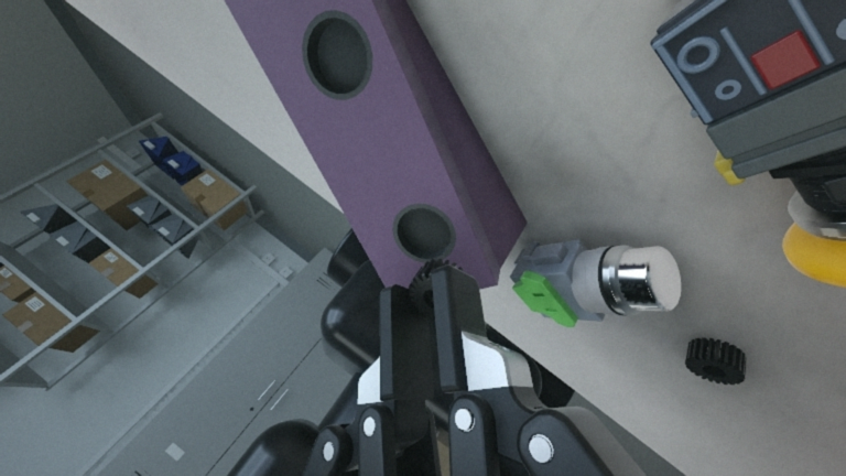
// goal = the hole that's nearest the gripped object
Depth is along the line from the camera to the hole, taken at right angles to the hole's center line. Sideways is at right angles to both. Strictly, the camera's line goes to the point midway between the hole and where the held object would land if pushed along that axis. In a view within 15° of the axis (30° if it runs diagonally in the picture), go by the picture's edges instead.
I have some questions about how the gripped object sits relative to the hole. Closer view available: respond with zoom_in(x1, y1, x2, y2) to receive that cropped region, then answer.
zoom_in(350, 140, 540, 330)
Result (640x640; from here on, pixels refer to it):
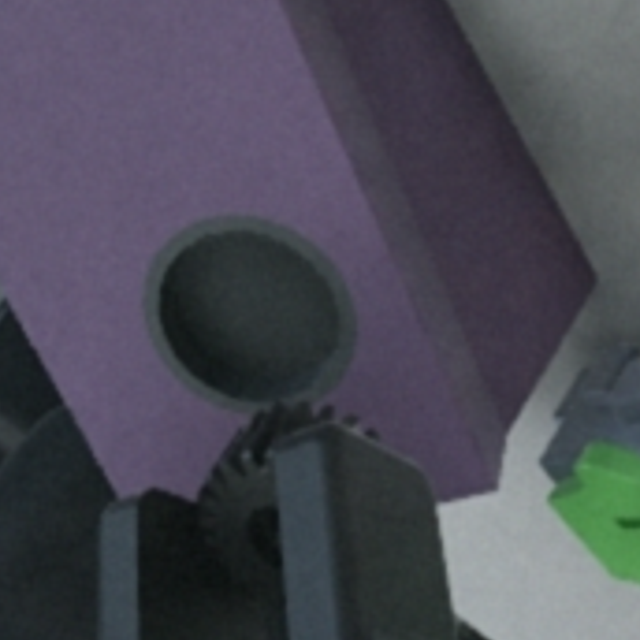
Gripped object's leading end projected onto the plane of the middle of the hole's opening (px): [348, 403]
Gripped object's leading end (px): [316, 479]
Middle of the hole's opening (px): [247, 319]

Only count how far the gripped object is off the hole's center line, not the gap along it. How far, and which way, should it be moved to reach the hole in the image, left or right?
16.8 mm left

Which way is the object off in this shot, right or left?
It's off to the right.
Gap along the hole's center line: 18.0 mm

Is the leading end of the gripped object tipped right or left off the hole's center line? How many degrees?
Right, 3°
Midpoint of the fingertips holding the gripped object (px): [266, 485]
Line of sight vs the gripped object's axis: 38°

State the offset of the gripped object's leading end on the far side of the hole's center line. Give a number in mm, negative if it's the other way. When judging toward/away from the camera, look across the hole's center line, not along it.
4.1
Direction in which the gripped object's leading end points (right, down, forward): [0.34, -0.43, 0.84]
